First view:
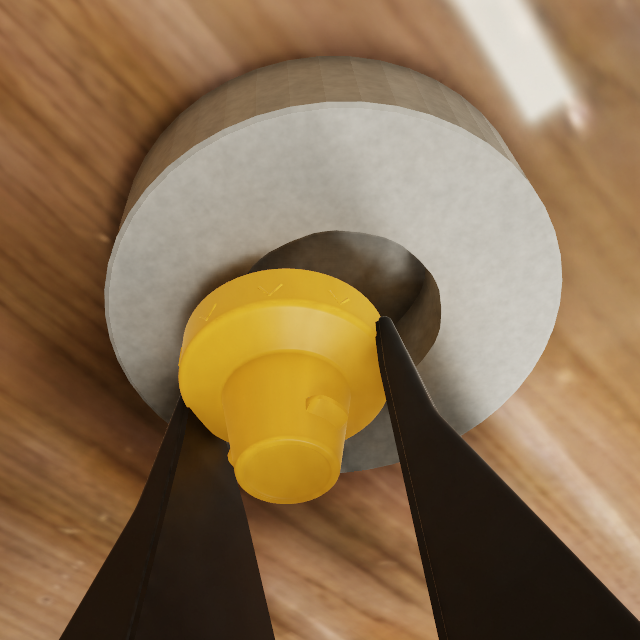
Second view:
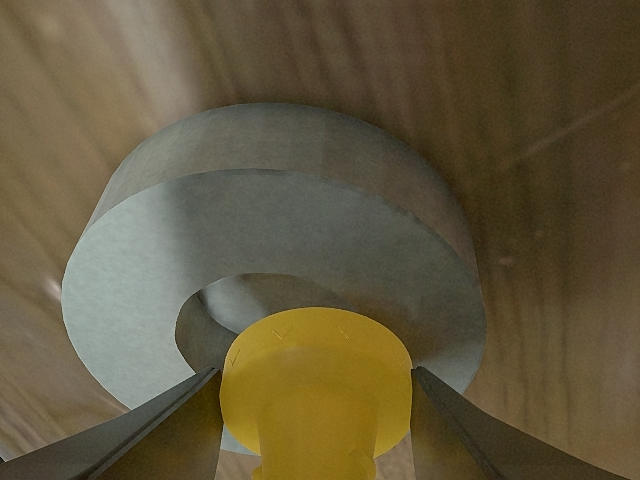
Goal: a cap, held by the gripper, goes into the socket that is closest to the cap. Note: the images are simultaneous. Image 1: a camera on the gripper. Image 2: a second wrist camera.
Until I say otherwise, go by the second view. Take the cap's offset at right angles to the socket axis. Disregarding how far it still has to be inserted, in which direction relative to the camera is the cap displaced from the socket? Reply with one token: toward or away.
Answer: away

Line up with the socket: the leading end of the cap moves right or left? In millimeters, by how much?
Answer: Left, 11 mm

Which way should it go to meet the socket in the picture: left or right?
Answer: Left

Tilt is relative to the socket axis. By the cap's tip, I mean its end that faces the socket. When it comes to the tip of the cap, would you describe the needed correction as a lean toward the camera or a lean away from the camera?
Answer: Toward

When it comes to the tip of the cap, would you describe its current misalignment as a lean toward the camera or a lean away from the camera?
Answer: Away

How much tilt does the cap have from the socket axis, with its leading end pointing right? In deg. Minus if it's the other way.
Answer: -2

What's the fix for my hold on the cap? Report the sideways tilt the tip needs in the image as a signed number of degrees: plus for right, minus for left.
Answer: 2°
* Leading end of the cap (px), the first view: (285, 350)
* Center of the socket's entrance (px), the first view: (336, 322)
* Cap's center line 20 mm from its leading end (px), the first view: (286, 425)
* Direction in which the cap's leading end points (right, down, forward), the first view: [-0.05, -0.64, 0.76]
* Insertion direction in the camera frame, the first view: [-0.06, -0.60, 0.80]
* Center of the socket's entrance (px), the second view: (272, 344)
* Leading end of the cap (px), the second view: (318, 374)
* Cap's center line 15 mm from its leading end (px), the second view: (316, 433)
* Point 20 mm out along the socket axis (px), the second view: (261, 421)
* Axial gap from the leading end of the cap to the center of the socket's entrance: 6 mm
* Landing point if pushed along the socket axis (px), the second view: (319, 353)
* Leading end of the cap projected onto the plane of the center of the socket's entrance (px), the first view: (285, 332)

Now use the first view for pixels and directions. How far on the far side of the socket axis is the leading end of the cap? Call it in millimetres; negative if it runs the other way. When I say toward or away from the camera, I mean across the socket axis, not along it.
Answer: 1

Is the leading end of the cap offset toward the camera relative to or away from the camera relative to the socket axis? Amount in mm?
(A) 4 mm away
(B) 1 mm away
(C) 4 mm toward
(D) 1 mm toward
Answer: B

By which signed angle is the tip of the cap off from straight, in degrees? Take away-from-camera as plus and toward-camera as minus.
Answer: -3°
